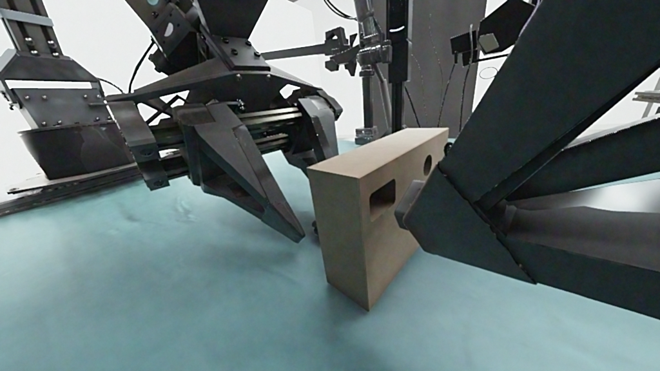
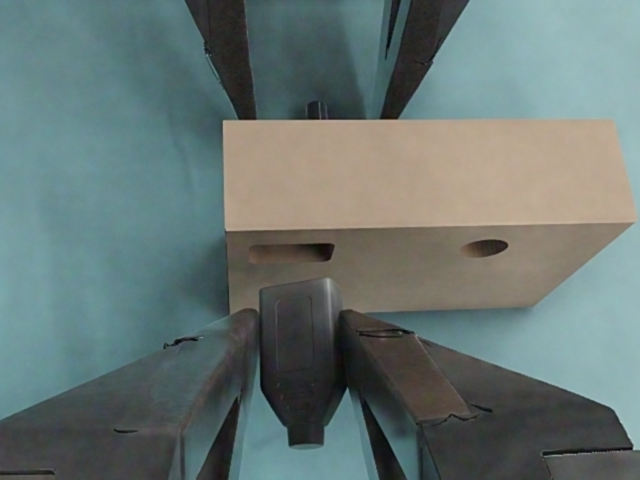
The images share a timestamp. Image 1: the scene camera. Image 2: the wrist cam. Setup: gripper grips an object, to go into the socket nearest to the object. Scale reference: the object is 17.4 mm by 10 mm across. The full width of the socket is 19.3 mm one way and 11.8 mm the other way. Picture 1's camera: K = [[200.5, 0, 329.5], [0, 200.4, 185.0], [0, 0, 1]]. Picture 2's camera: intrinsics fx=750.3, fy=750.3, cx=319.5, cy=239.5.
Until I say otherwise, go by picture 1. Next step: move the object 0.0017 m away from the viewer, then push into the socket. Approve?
No. That move goes the wrong way. Swing the object's back end 2 degrees away from the viewer, pivoting on its leading end. Roll it 25 degrees clockwise, as seen from its back end. Shift the object 0.0017 m toward the viewer. Then push it straight in.
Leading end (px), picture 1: (405, 203)
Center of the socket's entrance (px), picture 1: (383, 199)
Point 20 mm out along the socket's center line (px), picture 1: (438, 213)
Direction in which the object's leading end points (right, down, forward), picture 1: [-0.69, -0.15, 0.71]
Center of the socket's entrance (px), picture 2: (291, 253)
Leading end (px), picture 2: (300, 287)
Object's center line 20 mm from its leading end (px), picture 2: (303, 374)
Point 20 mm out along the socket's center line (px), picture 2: (295, 338)
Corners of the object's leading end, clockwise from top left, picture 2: (256, 286), (330, 273), (343, 288), (273, 300)
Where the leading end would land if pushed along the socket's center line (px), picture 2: (298, 254)
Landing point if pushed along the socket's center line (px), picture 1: (385, 198)
